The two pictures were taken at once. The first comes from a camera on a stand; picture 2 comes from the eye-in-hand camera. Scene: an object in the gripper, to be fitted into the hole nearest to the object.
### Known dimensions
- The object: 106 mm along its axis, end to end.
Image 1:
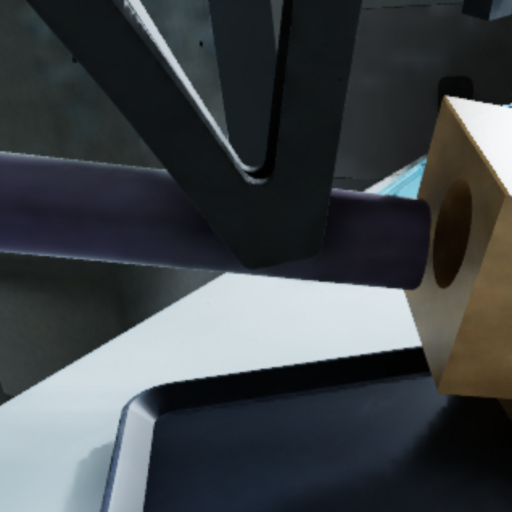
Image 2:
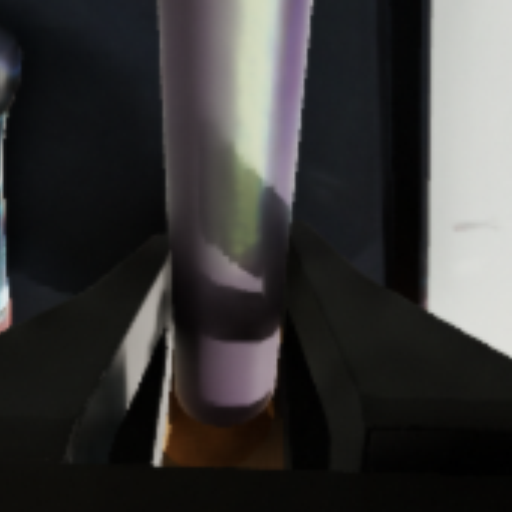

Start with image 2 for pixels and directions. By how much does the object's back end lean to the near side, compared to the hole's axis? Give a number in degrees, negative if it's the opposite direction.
-2

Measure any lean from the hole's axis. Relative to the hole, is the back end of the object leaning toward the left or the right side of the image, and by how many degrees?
Toward the right side, 7 degrees

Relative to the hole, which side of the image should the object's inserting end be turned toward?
Right

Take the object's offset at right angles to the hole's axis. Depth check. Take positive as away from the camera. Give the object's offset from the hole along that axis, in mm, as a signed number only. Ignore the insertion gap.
+2.7

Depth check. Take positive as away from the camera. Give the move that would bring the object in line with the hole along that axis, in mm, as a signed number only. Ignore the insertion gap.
-2.7
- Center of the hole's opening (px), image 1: x=451, y=235
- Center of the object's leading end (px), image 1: x=422, y=246
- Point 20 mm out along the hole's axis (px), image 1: x=351, y=221
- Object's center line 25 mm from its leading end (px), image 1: x=295, y=234
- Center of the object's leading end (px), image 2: x=223, y=384
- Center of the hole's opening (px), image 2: x=212, y=414
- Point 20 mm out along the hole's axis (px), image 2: x=197, y=356
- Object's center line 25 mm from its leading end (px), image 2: x=225, y=297
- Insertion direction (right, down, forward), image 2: [0.07, 0.54, 0.84]
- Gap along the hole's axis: 4.6 mm
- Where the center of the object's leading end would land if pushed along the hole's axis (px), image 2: x=225, y=396
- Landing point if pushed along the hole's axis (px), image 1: x=444, y=249

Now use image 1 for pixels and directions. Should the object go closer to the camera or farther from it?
Closer

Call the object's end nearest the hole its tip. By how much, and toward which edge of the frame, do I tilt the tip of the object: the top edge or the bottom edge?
2° toward the bottom edge

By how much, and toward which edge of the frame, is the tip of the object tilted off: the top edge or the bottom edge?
2° toward the top edge
